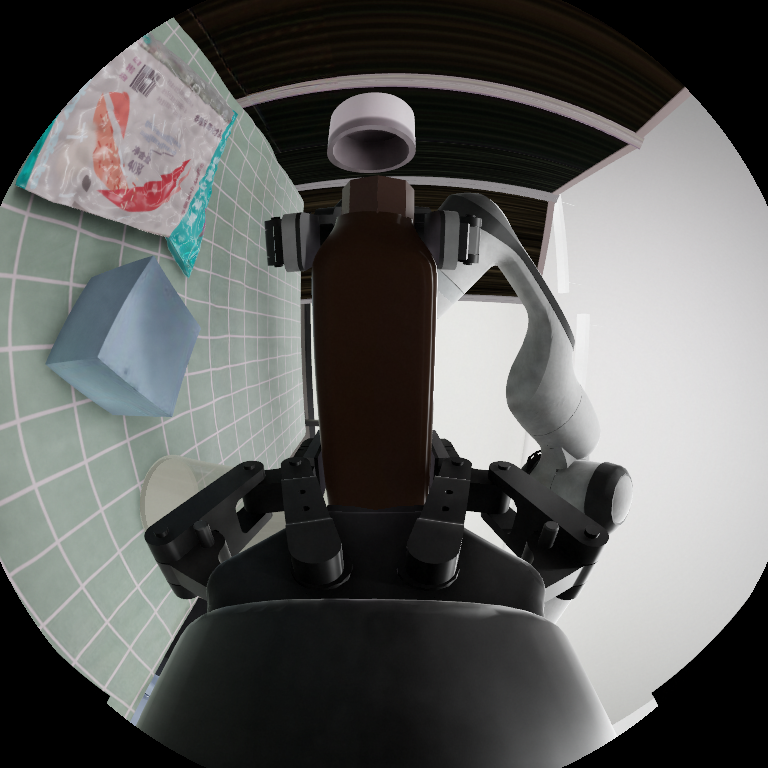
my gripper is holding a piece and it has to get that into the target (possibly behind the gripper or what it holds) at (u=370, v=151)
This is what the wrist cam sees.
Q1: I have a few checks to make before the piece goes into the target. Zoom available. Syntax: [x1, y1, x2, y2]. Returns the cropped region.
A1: [90, 0, 530, 440]
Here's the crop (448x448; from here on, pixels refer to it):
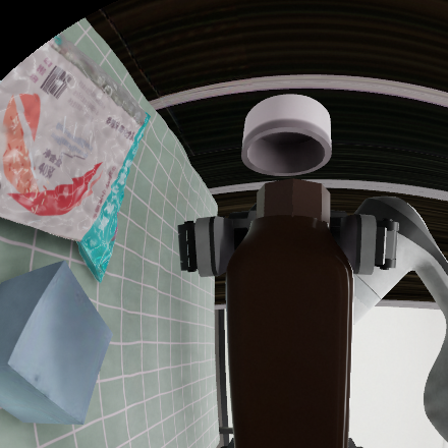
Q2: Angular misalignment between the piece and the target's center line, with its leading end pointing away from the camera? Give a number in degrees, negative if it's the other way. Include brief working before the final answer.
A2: If it were straight, the piece would be seen about 62° from end-on
It's seen about 69° from end-on
Its tail end leans 69 - 62 = 7° away from the camera, so its leading end points towards the camera
Answer: -7
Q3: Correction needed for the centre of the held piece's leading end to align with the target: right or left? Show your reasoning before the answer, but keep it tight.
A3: Leading end at [293, 191], target at [286, 154]
Gap along the axis ≈ 15.6 mm
Pushed straight in, it lands at [293, 163]
Its miss has a component of 7.3 px right
Scale that way ≈ 2.38 px/mm
Offset = 7.3 / 2.38 = 3.1 mm
Answer: Left
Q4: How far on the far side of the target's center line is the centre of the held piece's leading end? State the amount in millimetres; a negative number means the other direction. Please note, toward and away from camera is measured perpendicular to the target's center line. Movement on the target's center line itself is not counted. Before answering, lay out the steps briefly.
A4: Leading end at [293, 191], target at [286, 154]
Gap along the axis ≈ 15.6 mm
Pushed straight in, it lands at [293, 163]
Its miss has a component of 8.8 px away from the camera
Scale that way ≈ 1.22 px/mm
Offset = 8.8 / 1.22 = 7.2 mm
Answer: +7.2
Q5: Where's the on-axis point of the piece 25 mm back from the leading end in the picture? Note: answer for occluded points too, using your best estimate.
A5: [292, 246]
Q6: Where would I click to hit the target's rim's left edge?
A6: [247, 156]
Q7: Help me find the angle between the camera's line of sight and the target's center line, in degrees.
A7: 54
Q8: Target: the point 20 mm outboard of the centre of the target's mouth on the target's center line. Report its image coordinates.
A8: [285, 193]
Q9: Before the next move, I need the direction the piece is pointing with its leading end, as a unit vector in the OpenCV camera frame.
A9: [0.01, -0.95, -0.30]
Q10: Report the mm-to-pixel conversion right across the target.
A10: 2.4
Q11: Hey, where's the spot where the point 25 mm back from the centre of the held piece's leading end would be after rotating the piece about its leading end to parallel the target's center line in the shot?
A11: [293, 245]
